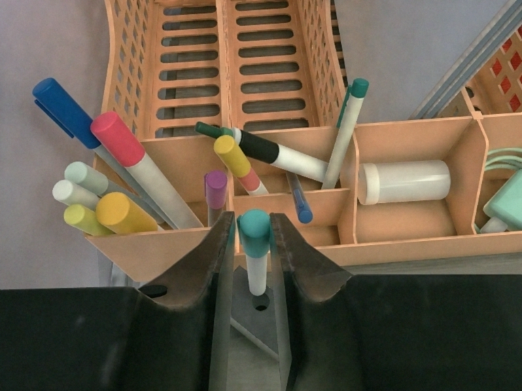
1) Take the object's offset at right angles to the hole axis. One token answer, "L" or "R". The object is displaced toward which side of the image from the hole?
L
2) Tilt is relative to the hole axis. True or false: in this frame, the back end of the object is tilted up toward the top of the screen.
False
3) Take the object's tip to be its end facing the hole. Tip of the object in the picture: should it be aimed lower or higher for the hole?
lower
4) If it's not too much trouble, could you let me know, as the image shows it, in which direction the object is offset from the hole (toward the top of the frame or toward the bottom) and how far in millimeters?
Toward the top of the frame, 7.7 mm
